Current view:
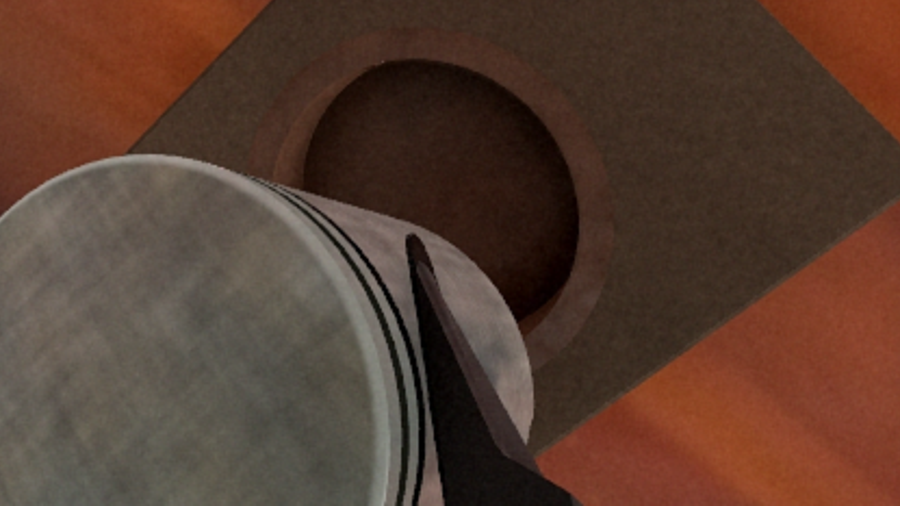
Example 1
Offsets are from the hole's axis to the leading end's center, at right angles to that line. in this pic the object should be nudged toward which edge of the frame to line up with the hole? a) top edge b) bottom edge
a
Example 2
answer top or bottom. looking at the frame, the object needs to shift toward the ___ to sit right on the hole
top
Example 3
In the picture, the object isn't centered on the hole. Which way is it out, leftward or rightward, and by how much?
Leftward, 1.4 mm
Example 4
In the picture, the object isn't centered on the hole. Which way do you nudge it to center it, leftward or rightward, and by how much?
Rightward, 1.4 mm
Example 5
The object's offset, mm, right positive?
-1.4 mm
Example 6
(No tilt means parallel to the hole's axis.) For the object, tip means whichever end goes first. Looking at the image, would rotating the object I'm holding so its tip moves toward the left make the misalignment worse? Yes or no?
No
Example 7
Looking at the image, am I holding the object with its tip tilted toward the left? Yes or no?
No
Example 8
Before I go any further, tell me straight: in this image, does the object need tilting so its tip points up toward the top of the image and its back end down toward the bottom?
Yes
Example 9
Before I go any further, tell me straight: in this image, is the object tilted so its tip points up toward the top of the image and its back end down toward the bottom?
No
